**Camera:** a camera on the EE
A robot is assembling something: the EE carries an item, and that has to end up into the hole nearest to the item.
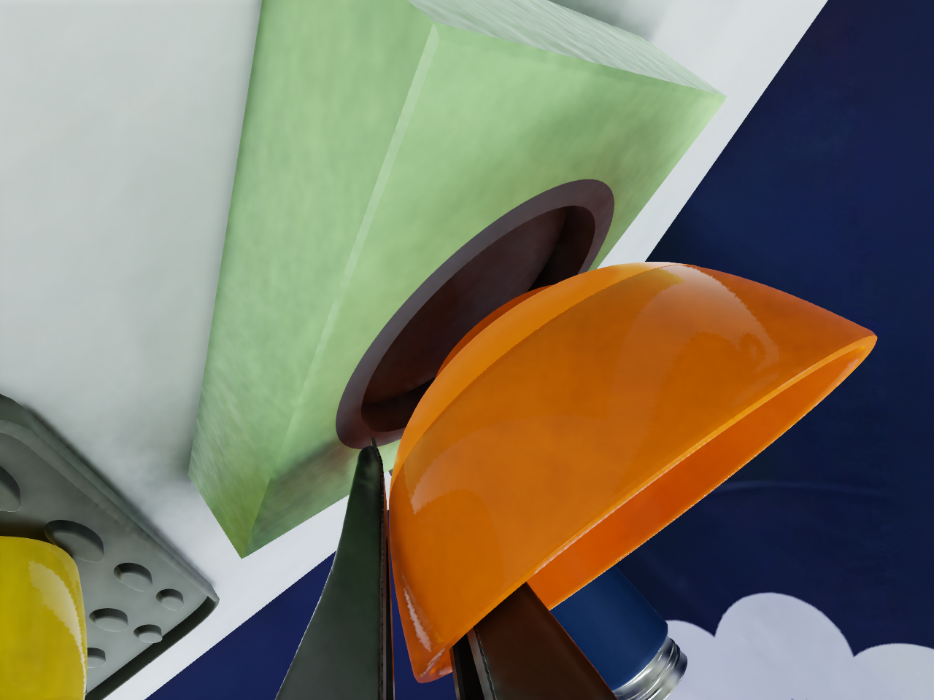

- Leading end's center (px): [512, 356]
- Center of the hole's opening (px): [485, 330]
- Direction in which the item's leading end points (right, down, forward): [-0.52, -0.70, 0.49]
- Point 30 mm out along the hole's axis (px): [561, 409]
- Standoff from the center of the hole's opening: 0.98 cm
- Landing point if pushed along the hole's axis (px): [489, 332]

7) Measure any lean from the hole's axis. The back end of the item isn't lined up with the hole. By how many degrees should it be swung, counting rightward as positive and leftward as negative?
+5°

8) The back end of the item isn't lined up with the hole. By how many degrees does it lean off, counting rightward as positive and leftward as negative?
-5°

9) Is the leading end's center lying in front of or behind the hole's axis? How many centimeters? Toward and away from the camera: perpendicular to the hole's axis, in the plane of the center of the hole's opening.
Behind, 0.41 cm

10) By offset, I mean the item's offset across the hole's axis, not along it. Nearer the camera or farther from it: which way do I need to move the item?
Nearer the camera.

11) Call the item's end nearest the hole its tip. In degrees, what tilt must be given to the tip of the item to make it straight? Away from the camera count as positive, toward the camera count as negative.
-12°
